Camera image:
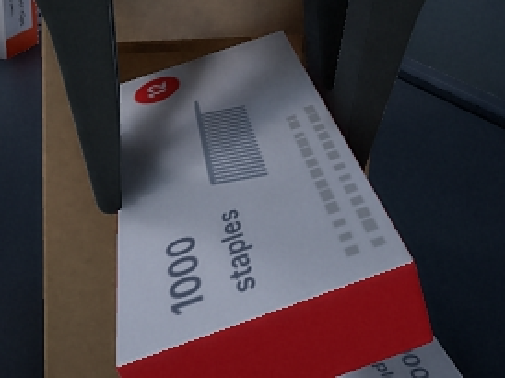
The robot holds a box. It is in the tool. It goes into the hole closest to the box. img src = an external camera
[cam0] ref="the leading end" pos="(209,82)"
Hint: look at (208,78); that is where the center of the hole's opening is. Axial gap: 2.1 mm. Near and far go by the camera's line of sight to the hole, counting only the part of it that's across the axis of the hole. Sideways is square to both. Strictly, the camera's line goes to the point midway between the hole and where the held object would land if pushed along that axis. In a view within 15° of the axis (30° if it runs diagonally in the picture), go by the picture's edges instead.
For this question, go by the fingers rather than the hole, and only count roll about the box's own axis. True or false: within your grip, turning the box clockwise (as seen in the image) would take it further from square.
False

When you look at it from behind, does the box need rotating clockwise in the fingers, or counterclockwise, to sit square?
clockwise

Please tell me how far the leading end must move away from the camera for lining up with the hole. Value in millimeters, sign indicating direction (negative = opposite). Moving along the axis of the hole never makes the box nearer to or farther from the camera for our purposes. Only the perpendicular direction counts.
0

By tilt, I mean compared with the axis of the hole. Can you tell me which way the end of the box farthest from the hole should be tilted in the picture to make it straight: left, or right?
Right

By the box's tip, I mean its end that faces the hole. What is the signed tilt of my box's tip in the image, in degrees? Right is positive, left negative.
6°

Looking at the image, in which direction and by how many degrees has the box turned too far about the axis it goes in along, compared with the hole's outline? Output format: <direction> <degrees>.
counterclockwise 20

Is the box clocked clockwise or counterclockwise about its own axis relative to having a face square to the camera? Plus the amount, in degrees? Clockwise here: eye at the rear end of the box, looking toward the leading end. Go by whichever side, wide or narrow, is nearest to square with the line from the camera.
3 degrees counterclockwise
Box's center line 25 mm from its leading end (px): (227,149)
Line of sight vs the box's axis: 28 degrees
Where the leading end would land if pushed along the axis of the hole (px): (207,78)
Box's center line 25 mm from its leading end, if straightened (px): (242,144)
